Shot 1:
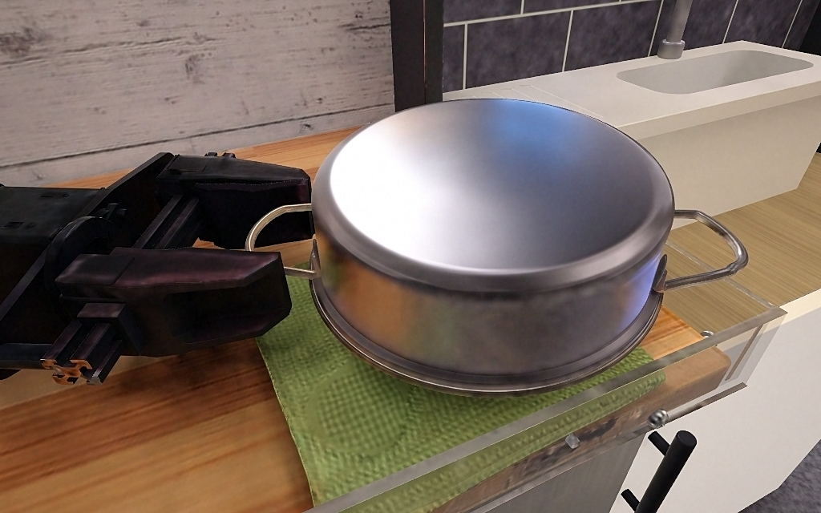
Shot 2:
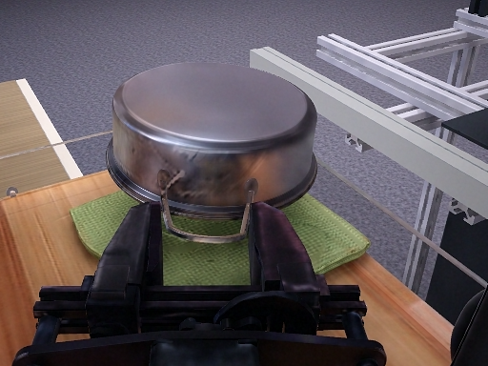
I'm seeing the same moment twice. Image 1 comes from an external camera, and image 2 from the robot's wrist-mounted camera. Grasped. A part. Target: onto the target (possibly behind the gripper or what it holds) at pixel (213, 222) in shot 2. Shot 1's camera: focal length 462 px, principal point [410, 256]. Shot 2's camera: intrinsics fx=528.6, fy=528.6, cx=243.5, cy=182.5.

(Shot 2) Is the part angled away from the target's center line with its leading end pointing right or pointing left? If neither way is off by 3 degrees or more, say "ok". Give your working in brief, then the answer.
Leading end at [212, 155]
20 mm back along its center line: [214, 116]
If it were straight, that would be at [210, 116]
The difference has a component of 4.2 px right
At about 2.27 px/mm, that's 4.2 / 2.27 = 1.9 mm
Its top leans asin(1.9 / 20) = 5° that way, so its leading end points left
=> left
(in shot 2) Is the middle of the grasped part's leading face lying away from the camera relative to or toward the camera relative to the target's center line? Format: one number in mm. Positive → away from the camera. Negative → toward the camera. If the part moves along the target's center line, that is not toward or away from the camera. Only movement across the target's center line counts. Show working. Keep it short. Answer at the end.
Shot 2: leading end at [212, 155], target at [213, 222]
Shot 1: leading end at [477, 252], target at [423, 314]
Let g be the gap along the axis, d the offset away from shot 2's camera, and s the offset to the right in shot 2
s ≈ 0.7 mm
In shot 2 it looks 30.8 mm out along the axis: 0.79 g + 0.61 d = 30.8
In shot 1 it looks 16.5 mm across the axis (right is positive): 1.0 d - 0.04 s = 16.5
Solving: g = 26.2 mm, d = 16.5 mm
=> 16.5
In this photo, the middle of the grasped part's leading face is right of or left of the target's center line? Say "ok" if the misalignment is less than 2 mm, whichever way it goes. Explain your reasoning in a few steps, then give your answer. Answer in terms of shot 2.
Leading end at [212, 155], target at [213, 222]
Gap along the axis ≈ 26.2 mm
Pushed straight on, it lands at [213, 202]
Its miss has a component of 1.4 px right
Scale that way ≈ 2.1 px/mm
Offset = 1.4 / 2.1 = 0.7 mm
=> ok
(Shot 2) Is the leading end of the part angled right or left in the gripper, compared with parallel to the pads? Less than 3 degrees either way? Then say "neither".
neither
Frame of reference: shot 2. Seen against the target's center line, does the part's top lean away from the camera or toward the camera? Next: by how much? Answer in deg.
toward, 1 degree
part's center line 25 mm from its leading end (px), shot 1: [481, 179]
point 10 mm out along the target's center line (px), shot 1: [422, 291]
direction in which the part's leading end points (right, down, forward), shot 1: [0.05, 0.74, 0.67]
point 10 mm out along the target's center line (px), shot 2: [212, 205]
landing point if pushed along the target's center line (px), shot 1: [473, 316]
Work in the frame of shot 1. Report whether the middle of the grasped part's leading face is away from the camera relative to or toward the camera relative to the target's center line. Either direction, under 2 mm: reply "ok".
ok
